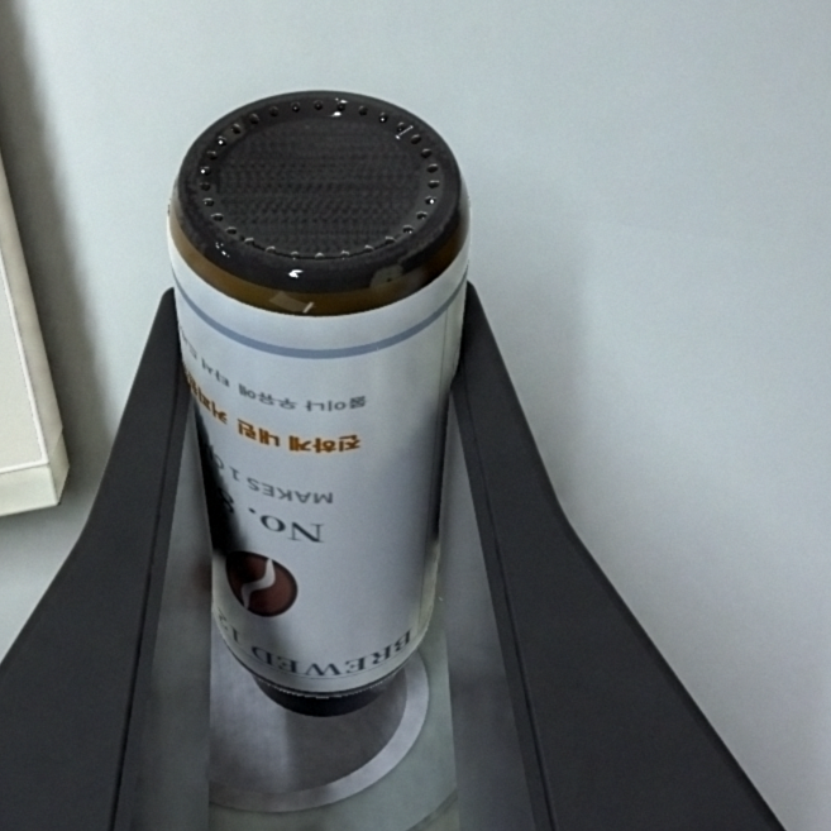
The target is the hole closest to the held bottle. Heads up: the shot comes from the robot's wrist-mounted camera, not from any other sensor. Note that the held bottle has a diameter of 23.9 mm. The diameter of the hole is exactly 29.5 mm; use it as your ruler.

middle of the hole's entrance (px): (278, 687)
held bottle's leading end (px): (323, 647)
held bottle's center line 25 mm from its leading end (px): (322, 519)
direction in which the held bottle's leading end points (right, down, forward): [0.01, 0.64, 0.77]
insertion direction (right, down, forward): [0.02, 0.80, 0.61]
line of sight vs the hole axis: 41.9°
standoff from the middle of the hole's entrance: 4.2 mm
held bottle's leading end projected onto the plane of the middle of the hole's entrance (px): (323, 672)

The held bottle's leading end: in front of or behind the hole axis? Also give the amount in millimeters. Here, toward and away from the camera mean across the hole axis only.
behind, 2.0 mm

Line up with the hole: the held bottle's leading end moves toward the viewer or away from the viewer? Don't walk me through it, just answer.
toward

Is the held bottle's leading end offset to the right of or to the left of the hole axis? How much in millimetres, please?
right, 5.3 mm

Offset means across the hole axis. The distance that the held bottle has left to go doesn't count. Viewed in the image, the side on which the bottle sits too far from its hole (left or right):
Right

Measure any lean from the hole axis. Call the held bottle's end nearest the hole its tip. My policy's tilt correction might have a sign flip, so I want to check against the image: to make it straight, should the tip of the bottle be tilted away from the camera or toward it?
The tip should be tilted toward the camera.

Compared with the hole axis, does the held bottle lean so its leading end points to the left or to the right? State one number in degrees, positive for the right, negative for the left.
-0.1
